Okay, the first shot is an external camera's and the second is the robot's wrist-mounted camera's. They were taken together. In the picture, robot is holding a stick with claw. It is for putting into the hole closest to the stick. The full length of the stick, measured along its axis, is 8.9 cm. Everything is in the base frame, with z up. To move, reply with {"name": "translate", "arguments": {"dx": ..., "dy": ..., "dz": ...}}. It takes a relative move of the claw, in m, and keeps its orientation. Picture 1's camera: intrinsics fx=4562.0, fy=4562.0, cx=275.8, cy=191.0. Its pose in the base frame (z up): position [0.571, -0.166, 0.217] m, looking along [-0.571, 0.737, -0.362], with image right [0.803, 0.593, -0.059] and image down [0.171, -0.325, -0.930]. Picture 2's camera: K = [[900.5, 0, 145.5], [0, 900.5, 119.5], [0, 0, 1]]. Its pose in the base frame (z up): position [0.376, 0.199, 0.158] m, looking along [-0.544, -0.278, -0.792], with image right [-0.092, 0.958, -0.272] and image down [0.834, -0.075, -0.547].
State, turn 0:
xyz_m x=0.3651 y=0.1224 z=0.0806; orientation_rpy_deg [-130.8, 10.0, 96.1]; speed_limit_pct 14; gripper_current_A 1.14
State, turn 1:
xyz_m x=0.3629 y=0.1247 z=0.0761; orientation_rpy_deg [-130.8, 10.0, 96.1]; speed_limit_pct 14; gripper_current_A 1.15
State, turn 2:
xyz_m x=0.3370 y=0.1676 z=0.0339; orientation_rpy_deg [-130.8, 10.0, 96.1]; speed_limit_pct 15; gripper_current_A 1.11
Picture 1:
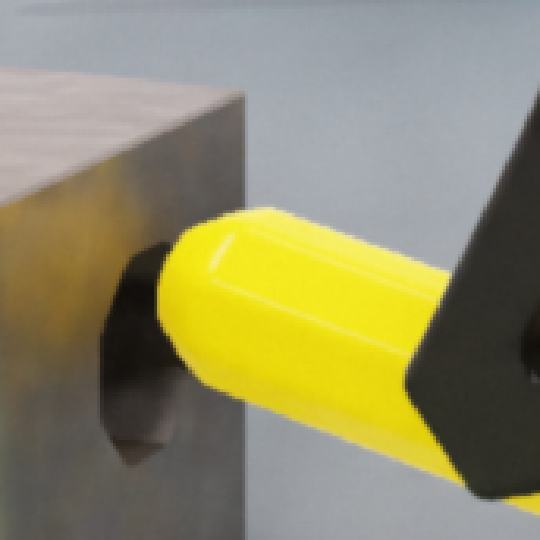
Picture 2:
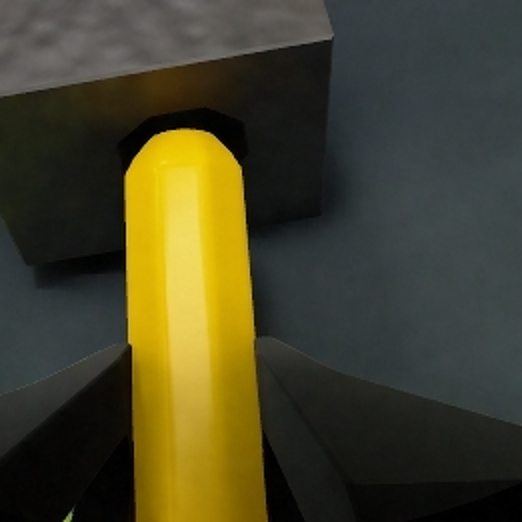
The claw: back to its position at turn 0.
{"name": "translate", "arguments": {"dx": 0.0281, "dy": -0.0452, "dz": 0.0467}}

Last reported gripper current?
1.11 A

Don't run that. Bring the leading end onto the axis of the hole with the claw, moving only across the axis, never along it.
{"name": "translate", "arguments": {"dx": 0.0003, "dy": -0.0013, "dz": -0.0085}}
